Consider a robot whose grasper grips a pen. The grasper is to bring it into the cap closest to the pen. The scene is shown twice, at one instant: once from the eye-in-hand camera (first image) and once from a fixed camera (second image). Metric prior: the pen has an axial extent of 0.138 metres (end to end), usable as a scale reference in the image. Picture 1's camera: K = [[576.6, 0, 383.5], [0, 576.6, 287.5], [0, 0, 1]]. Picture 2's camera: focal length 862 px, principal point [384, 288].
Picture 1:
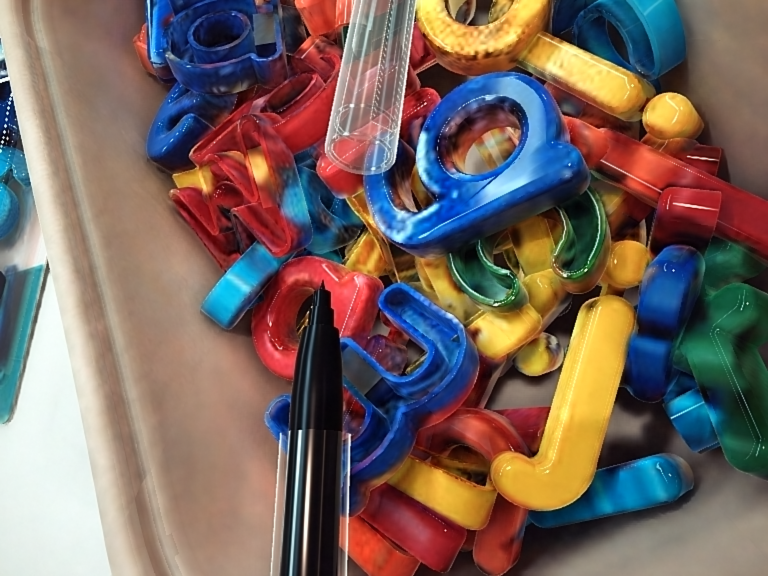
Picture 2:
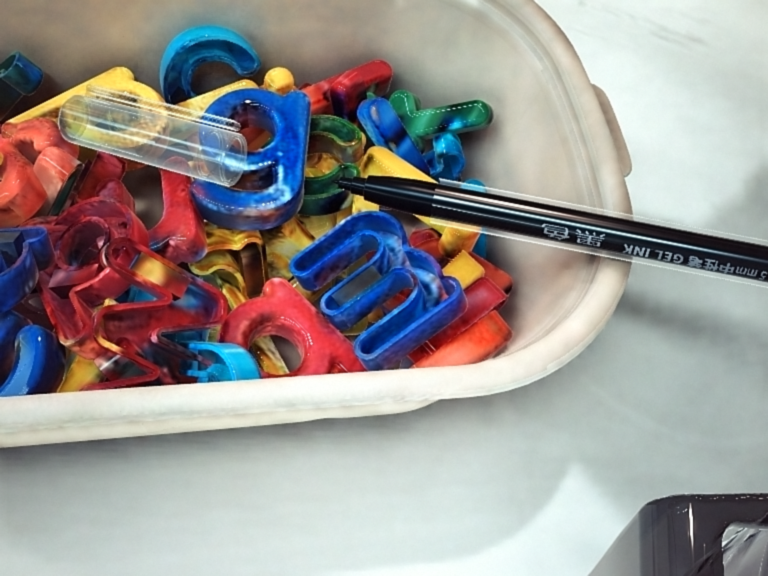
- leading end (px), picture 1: [322, 278]
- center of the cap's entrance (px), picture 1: [359, 155]
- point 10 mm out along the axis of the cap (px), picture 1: [349, 216]
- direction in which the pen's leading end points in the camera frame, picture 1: [0.00, -0.93, 0.37]
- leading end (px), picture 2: [329, 180]
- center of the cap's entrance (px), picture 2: [235, 160]
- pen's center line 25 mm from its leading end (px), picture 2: [463, 206]
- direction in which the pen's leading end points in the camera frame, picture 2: [-0.97, -0.20, 0.13]
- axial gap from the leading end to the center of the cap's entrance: 20.2 mm
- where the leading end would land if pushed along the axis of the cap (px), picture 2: [230, 154]
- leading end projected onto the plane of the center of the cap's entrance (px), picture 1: [346, 146]

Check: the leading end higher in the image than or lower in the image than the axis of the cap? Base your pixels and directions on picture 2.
higher

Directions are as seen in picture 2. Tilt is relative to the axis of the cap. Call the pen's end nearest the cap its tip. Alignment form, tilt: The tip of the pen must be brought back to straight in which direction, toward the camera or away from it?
The tip must be brought back 6° away from the camera.

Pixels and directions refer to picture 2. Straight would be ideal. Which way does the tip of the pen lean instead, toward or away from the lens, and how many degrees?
Toward the lens, 6°

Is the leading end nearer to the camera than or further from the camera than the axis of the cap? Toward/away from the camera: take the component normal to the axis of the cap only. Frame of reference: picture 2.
nearer

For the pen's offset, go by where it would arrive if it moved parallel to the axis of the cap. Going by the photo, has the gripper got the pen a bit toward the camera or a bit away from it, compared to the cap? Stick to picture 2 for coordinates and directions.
A bit toward the camera, 2.5 mm.

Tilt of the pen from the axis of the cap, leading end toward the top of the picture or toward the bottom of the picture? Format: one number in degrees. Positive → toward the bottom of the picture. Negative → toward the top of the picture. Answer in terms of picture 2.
+4

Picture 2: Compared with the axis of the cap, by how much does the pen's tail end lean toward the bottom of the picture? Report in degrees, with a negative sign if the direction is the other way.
-4
